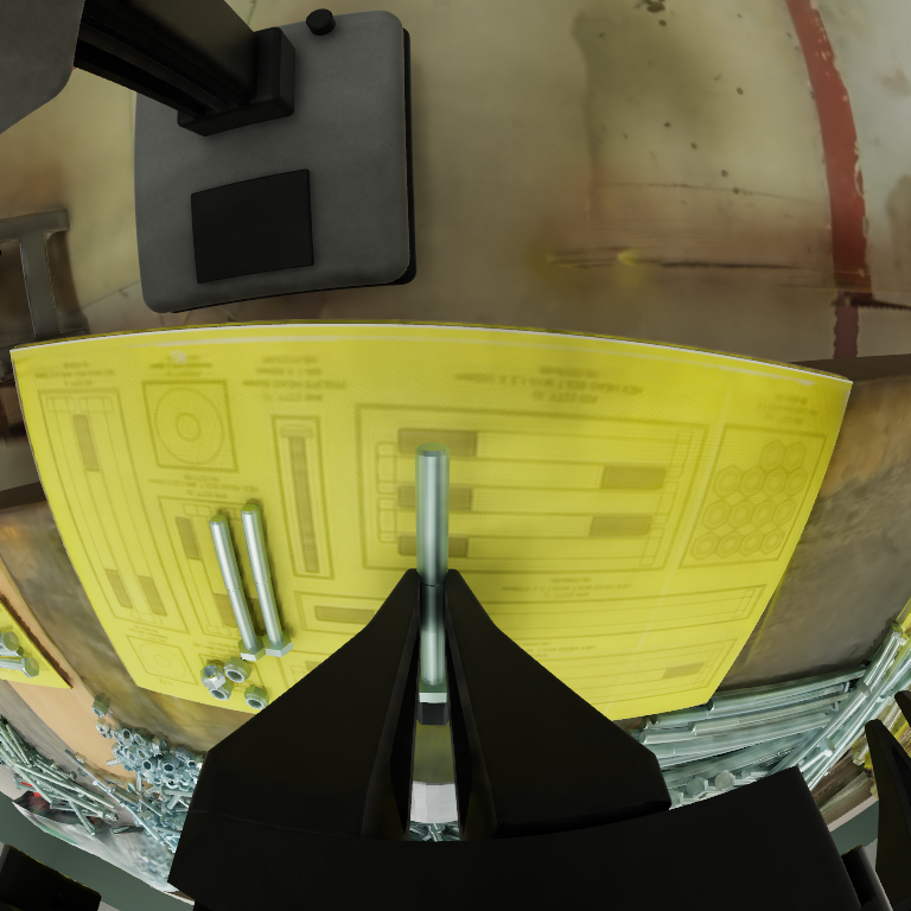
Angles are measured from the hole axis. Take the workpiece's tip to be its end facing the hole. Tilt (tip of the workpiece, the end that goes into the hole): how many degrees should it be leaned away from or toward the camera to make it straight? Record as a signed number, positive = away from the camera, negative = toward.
5°
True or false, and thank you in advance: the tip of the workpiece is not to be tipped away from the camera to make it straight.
False
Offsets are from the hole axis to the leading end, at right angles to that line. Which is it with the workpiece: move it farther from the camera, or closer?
Move it farther from the camera, 5.4 mm.
